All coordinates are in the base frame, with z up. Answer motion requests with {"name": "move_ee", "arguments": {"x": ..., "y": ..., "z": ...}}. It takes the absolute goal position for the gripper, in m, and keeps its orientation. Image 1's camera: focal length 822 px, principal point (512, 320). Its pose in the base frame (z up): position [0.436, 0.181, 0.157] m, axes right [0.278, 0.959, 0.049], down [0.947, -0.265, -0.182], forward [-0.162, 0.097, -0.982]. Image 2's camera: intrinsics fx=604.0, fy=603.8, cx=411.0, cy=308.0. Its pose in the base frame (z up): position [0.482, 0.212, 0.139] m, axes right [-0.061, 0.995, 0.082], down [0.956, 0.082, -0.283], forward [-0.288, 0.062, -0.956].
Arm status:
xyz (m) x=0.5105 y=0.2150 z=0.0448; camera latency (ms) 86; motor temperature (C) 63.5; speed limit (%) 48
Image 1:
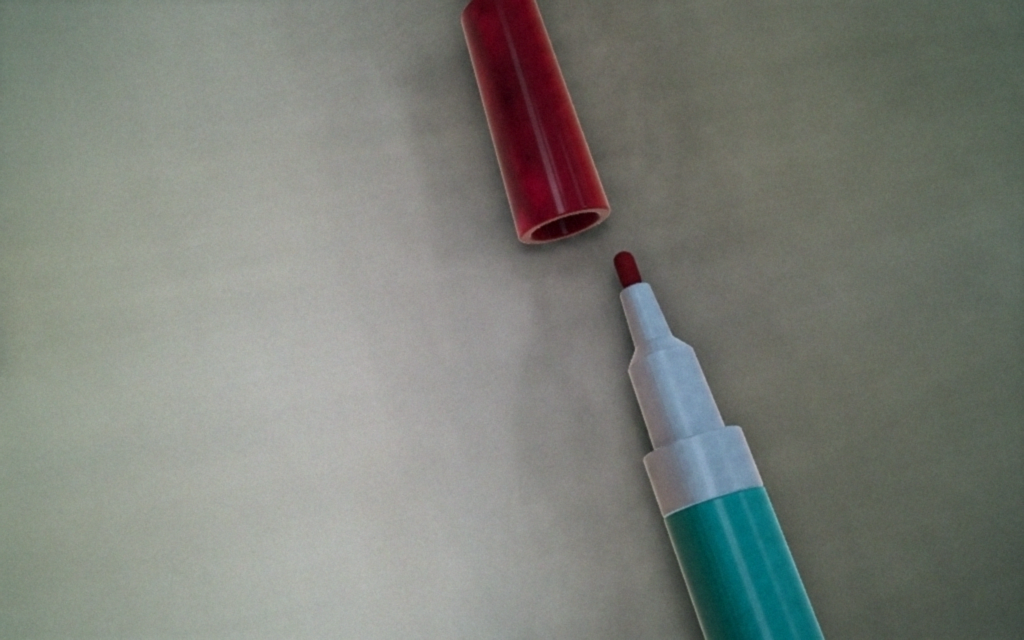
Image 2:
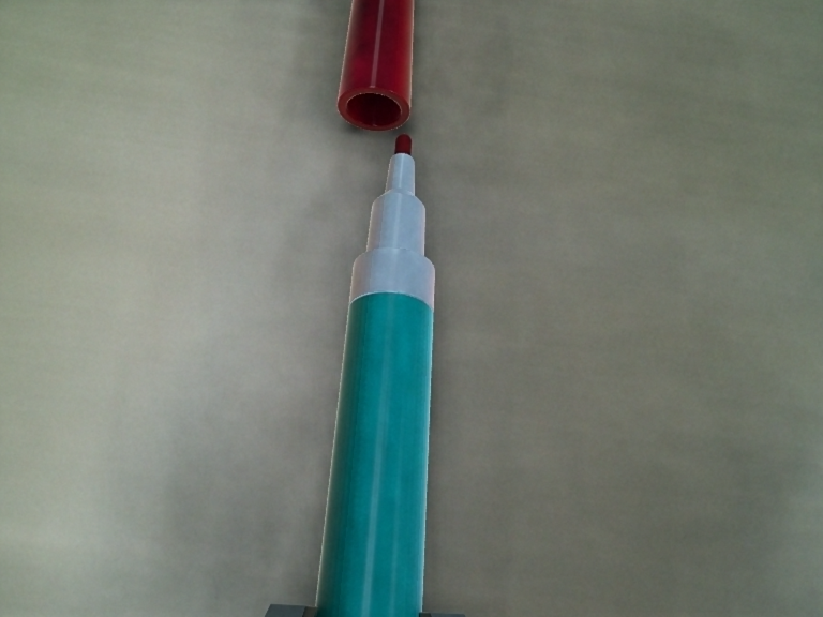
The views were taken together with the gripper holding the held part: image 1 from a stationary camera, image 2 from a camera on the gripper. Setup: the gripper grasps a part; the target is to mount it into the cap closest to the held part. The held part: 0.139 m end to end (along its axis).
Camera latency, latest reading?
86 ms
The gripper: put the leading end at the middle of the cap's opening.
{"name": "move_ee", "arguments": {"x": 0.5027, "y": 0.2077, "z": 0.0417}}
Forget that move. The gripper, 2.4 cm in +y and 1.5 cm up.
{"name": "move_ee", "arguments": {"x": 0.5105, "y": 0.2390, "z": 0.0598}}
